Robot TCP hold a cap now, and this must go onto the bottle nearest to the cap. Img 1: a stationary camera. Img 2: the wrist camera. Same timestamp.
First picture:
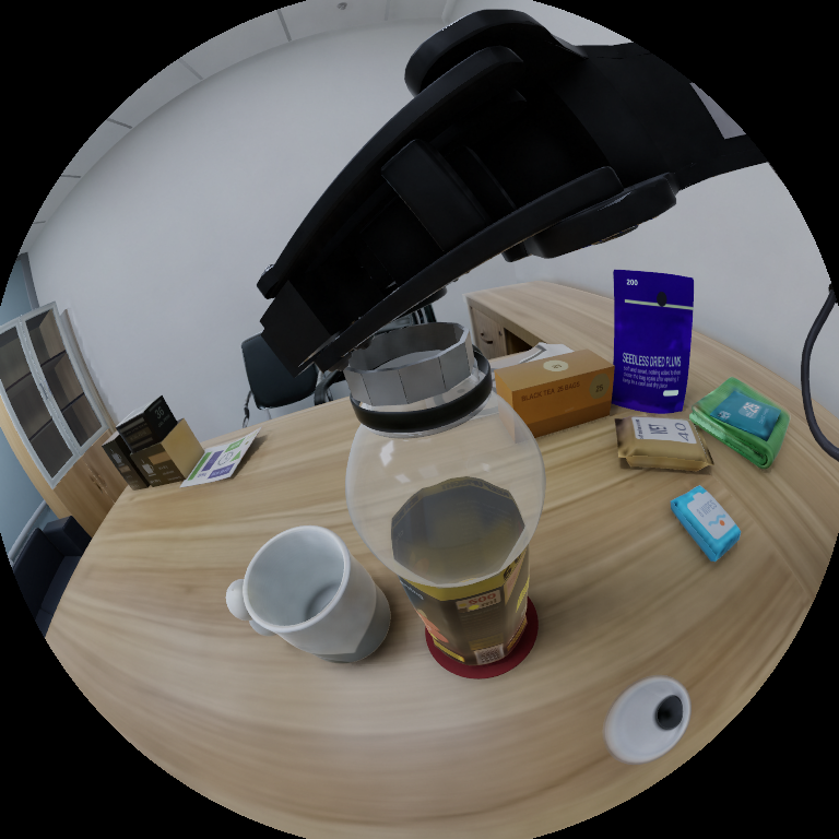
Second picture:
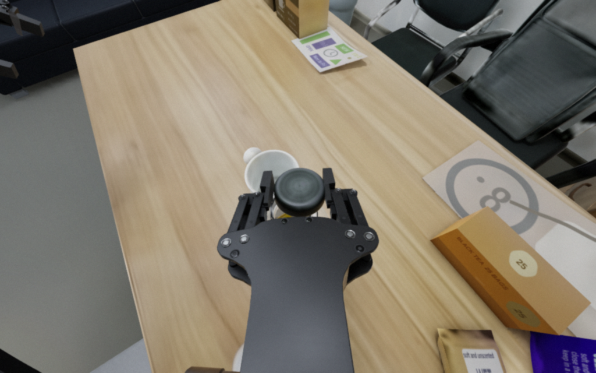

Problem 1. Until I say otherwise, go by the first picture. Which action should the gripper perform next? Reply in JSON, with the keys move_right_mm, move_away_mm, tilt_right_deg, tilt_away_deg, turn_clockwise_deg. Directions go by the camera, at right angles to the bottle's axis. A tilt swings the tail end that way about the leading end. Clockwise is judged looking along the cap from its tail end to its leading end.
{"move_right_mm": 3.9, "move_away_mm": -11.2, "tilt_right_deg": 8, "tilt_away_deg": -6, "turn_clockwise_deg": 0}

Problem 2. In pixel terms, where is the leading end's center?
(382, 318)

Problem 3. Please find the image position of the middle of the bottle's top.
(403, 343)

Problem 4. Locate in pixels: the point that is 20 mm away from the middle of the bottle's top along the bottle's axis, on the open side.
(384, 271)

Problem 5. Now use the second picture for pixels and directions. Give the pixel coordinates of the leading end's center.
(299, 195)

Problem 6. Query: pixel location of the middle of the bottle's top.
(291, 208)

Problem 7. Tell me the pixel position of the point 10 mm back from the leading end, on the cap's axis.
(299, 187)

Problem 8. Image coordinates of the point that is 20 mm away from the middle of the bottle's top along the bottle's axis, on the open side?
(290, 199)

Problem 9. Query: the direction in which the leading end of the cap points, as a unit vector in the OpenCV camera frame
[0.02, 0.59, 0.81]

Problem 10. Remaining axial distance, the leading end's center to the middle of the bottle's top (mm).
6 mm

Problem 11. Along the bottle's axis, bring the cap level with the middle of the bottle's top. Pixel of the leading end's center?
(300, 197)

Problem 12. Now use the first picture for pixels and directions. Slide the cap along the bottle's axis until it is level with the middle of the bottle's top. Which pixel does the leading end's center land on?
(387, 336)
